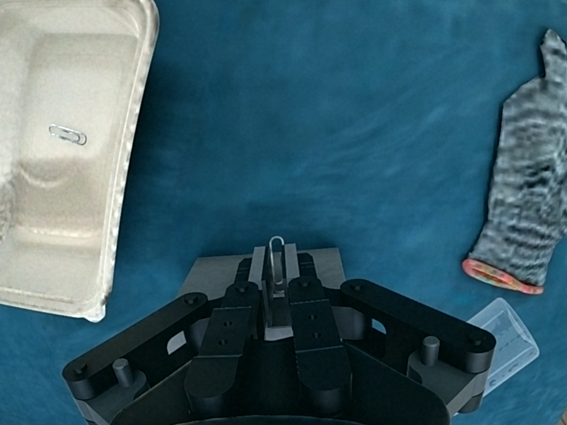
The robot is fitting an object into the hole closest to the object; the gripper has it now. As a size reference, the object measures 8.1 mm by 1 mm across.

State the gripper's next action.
Twist the object 17° clockwise, as seen from its back end. Move the object 2 mm left. Then slide it straight in.
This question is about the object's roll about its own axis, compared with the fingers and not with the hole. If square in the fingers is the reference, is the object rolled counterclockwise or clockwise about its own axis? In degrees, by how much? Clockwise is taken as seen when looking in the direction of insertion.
Unclear from this view: probably between 0° and 29° counterclockwise. I'd look again from closer, or from another side.
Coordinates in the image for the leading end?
[281, 292]
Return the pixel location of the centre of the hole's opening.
[278, 295]
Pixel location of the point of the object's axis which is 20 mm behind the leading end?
[277, 256]
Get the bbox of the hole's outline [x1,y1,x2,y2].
[267, 292, 288, 297]
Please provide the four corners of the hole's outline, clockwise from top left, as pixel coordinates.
[267, 294], [288, 292], [288, 296], [267, 297]
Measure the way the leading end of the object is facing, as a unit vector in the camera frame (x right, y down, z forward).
[0.09, 0.95, 0.30]
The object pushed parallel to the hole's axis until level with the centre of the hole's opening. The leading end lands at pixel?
[281, 294]
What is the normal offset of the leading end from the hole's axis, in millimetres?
2
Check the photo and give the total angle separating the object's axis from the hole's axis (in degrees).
1
